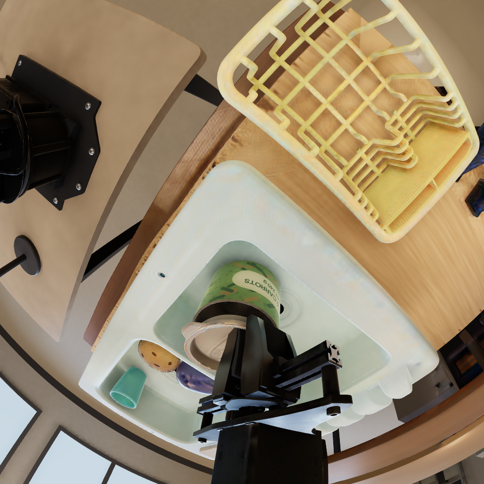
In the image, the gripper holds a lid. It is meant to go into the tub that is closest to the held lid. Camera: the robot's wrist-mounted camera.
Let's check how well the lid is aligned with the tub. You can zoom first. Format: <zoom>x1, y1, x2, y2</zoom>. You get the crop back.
<zoom>140, 250, 300, 410</zoom>
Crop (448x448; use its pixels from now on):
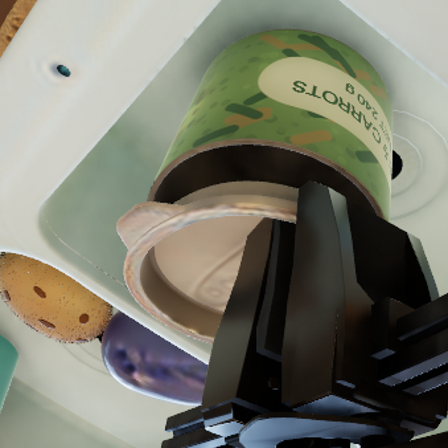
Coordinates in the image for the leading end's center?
[257, 257]
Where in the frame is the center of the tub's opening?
[264, 237]
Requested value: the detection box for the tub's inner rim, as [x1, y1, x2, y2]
[152, 145, 381, 312]
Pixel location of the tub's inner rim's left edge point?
[151, 207]
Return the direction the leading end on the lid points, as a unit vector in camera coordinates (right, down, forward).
[0.07, -0.52, 0.85]
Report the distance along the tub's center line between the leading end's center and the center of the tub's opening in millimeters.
7.1 mm
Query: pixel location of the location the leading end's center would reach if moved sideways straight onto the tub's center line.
[259, 257]
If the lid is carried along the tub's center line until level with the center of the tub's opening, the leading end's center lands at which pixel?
[262, 237]
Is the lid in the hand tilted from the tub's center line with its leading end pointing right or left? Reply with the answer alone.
Left
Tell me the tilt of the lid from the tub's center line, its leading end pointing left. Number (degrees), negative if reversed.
6
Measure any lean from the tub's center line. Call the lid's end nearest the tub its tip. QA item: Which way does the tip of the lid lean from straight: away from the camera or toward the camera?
The tip leans 7° toward the camera.
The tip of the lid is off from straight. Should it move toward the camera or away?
away
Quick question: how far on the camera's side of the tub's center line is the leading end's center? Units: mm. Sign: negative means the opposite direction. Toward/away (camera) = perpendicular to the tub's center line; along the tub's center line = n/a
-0.2
